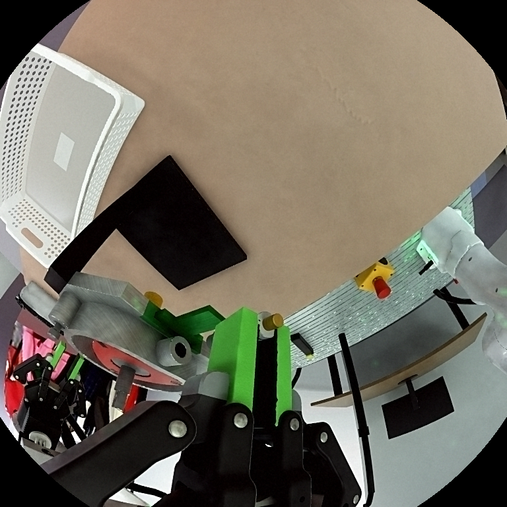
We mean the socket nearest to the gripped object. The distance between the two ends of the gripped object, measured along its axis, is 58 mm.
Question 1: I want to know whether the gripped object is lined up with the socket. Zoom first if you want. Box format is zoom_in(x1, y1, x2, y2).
zoom_in(150, 310, 250, 410)
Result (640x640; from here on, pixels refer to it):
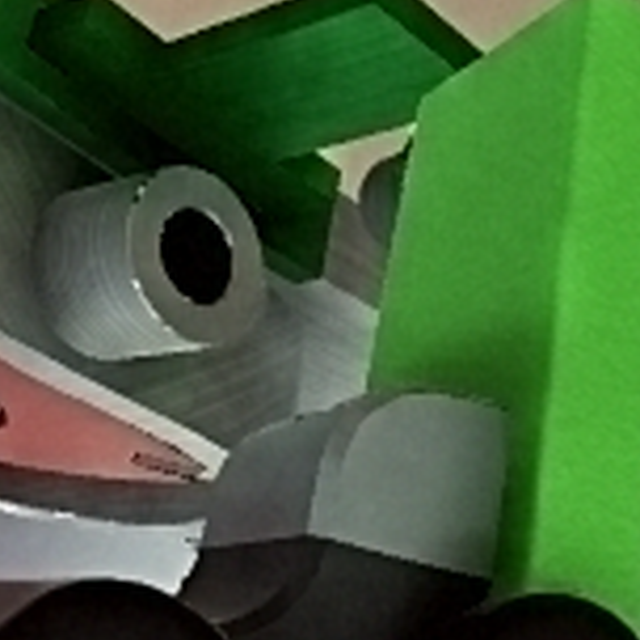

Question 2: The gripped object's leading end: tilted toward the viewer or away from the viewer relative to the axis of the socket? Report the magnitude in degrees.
25 deg away

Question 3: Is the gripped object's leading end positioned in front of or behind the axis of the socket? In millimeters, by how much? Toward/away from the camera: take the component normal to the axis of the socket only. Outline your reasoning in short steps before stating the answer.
Leading end at (403, 206), socket at (198, 255)
Gap along the axis ≈ 26.9 mm
Pushed straight in, it lands at (212, 253)
Its miss has a component of 13.9 px away from the viewer
Scale that way ≈ 6.45 px/mm
Offset = 13.9 / 6.45 = 2.2 mm
=> 2.2 mm behind

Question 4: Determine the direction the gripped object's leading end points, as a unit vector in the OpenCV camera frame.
[-0.60, 0.47, 0.64]
